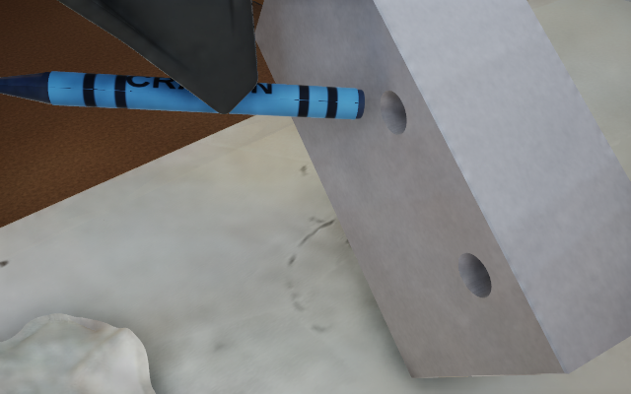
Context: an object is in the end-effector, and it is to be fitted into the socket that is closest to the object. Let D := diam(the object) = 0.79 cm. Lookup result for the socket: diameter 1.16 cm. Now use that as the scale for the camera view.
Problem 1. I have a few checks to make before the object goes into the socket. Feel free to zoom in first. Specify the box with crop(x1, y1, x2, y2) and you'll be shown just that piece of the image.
crop(250, 30, 440, 220)
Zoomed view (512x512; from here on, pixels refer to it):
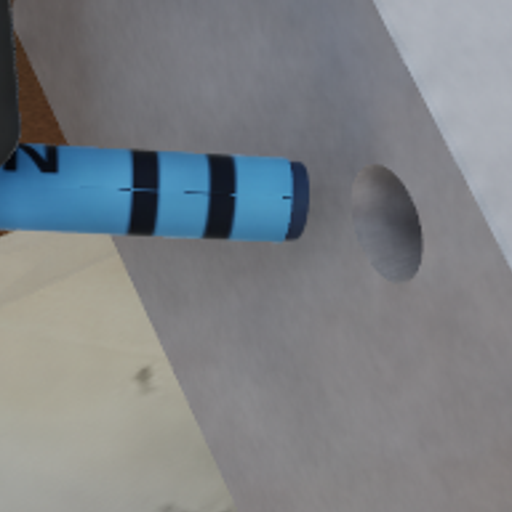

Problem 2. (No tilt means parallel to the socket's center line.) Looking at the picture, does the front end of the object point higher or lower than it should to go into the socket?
lower

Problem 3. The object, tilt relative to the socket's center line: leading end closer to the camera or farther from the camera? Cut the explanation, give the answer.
closer

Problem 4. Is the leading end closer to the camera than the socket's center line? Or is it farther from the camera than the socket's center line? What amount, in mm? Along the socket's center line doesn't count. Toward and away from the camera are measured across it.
farther, 3 mm

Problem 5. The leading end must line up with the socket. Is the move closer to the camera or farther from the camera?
closer

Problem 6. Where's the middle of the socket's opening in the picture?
(385, 224)

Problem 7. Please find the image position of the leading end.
(302, 201)

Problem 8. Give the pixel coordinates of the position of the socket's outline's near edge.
(418, 214)

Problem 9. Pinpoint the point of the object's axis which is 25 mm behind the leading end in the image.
(33, 187)

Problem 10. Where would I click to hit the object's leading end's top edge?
(303, 161)

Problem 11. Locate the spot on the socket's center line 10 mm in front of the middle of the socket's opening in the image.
(295, 254)

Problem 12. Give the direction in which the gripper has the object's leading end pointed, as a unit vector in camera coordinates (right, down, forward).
[0.99, 0.03, 0.14]

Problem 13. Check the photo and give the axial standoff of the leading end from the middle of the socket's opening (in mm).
6 mm

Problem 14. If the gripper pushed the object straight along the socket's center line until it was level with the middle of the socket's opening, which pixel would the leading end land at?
(357, 184)

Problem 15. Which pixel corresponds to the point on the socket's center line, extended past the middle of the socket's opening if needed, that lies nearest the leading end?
(330, 242)
